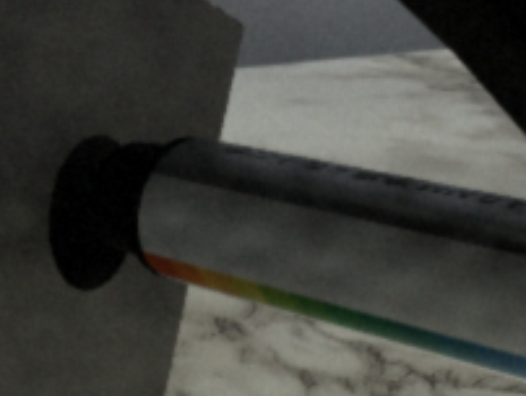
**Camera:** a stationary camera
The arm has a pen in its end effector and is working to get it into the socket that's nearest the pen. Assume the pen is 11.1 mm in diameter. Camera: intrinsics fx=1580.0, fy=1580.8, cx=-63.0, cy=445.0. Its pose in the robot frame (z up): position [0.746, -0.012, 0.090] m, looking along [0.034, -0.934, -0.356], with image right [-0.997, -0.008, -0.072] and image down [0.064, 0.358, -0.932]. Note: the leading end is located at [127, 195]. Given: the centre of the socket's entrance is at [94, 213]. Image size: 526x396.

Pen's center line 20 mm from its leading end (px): [310, 238]
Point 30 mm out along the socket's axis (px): [439, 250]
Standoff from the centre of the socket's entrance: 3.5 mm
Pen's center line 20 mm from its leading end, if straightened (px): [354, 216]
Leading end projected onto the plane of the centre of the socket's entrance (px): [92, 191]

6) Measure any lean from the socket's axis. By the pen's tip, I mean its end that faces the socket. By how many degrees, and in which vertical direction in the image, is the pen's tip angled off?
6° up

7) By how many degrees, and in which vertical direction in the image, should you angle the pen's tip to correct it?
6° down

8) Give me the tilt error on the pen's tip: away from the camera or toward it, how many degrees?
Away from the camera, 15°

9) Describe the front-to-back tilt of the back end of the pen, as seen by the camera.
Leaning toward the camera

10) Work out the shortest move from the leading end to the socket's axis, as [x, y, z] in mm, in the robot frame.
[-0.1, -0.1, -1.9]

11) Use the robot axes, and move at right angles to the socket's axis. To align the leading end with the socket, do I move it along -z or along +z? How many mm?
1.9 mm -z

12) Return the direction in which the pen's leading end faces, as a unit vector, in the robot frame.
[0.57, -0.82, 0.03]

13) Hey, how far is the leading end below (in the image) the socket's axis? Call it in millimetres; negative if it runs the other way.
-1.8

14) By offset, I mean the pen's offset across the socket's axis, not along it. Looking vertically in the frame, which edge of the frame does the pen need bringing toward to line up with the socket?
The bottom edge
